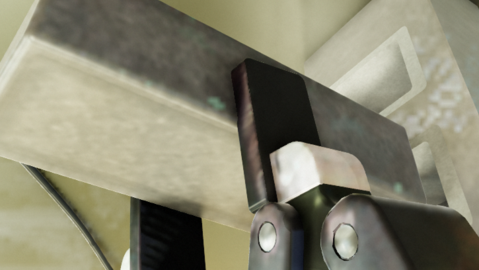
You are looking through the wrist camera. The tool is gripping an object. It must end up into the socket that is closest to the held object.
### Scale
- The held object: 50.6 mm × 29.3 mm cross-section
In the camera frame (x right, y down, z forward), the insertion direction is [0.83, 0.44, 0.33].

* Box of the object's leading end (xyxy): [310, 125, 431, 255]
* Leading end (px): (362, 192)

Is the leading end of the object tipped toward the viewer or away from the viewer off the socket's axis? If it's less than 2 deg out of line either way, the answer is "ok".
Away

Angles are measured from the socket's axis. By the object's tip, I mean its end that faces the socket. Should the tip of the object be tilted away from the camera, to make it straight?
No
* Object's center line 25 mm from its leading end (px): (310, 171)
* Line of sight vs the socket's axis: 47 deg
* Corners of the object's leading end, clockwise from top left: (310, 181), (406, 125), (431, 206), (319, 255)
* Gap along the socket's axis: 12 mm

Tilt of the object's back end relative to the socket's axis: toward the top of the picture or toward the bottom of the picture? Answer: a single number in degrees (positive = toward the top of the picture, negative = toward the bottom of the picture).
-1
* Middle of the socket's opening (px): (383, 208)

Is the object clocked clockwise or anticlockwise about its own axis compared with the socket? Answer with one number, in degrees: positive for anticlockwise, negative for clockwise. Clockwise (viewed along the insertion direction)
-1
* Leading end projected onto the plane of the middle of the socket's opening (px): (385, 202)
